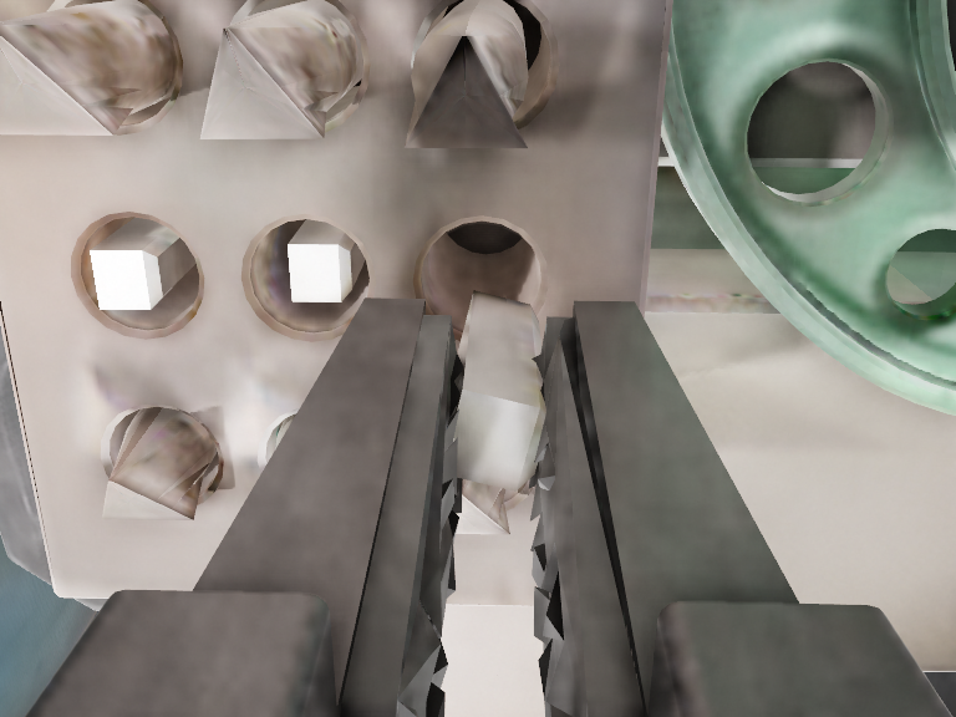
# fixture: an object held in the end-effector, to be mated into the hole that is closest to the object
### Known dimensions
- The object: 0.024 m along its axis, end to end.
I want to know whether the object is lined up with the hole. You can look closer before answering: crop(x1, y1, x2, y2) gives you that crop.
crop(290, 150, 680, 540)
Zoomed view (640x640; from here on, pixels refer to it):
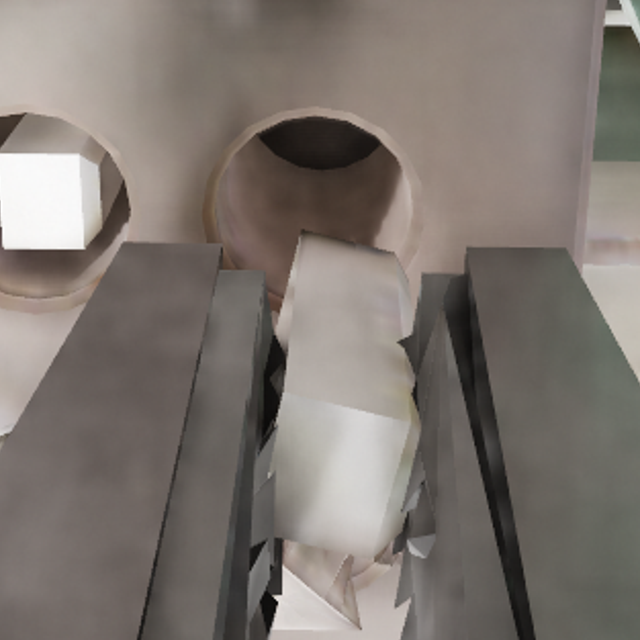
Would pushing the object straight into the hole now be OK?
No. Swing the object's rear end 4° away from the viewer, pivoting on its leading end. Then slide it straight in.
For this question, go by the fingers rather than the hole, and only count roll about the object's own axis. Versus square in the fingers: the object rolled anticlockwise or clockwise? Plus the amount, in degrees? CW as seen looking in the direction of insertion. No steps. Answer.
14° clockwise
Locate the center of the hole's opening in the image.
(313, 215)
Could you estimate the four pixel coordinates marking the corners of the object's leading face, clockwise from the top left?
(301, 229), (413, 256), (383, 361), (274, 335)
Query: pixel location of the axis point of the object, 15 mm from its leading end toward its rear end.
(341, 399)
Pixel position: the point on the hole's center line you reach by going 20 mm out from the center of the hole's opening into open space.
(304, 348)
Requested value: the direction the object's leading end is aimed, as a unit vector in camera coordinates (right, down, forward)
[0.03, -0.33, 0.94]
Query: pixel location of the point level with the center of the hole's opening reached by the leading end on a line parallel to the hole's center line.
(344, 222)
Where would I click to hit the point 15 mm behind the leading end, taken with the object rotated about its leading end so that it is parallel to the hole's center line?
(341, 421)
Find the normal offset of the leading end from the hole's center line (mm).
2
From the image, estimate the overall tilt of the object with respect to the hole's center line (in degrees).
4
